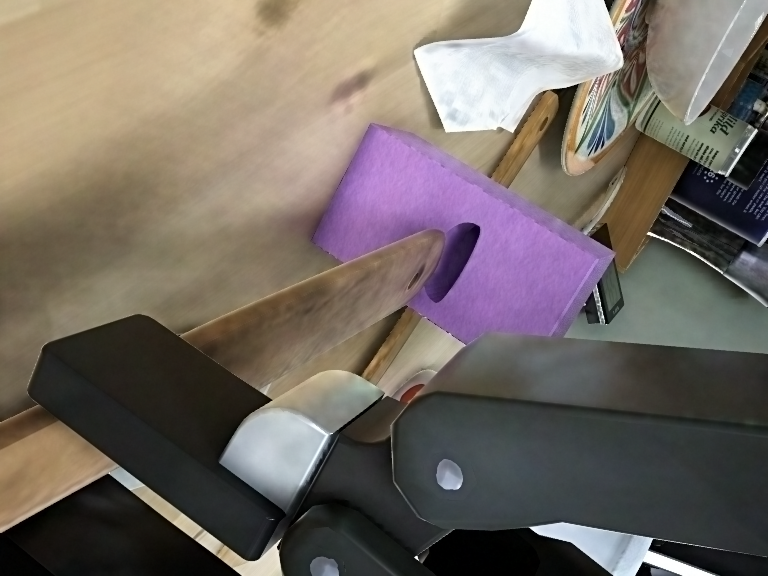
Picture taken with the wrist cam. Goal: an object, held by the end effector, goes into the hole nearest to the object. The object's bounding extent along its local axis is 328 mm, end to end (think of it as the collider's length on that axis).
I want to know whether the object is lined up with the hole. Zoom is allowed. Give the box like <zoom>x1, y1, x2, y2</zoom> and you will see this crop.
<zoom>290, 120, 560, 390</zoom>
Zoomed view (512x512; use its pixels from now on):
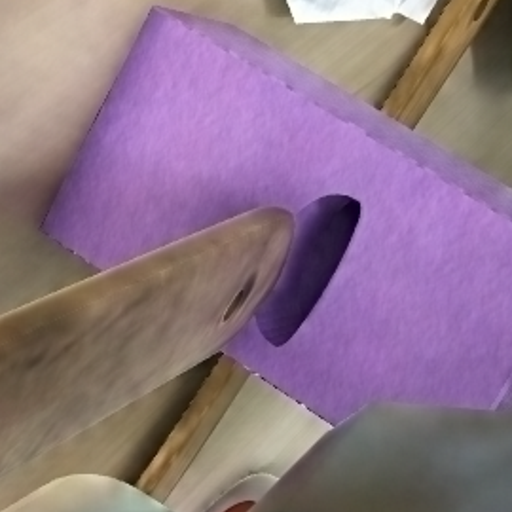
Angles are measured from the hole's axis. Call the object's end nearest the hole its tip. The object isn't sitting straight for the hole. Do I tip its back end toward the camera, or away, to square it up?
Away
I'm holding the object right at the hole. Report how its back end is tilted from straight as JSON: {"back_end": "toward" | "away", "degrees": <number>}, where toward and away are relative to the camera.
{"back_end": "toward", "degrees": 2}
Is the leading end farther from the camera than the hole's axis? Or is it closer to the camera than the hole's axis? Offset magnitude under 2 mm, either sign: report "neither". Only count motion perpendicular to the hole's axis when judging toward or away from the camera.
Farther
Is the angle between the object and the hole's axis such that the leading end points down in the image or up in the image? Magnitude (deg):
Up, 5 deg
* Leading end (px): x=252, y=267
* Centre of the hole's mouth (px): x=300, y=265
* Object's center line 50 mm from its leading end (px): x=147, y=316
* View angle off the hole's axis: 19 deg
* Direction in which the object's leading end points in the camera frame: [0.34, -0.17, 0.92]
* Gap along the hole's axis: 2.1 mm
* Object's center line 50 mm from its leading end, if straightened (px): x=130, y=285
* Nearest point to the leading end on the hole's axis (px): x=296, y=265
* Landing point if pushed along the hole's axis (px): x=256, y=266
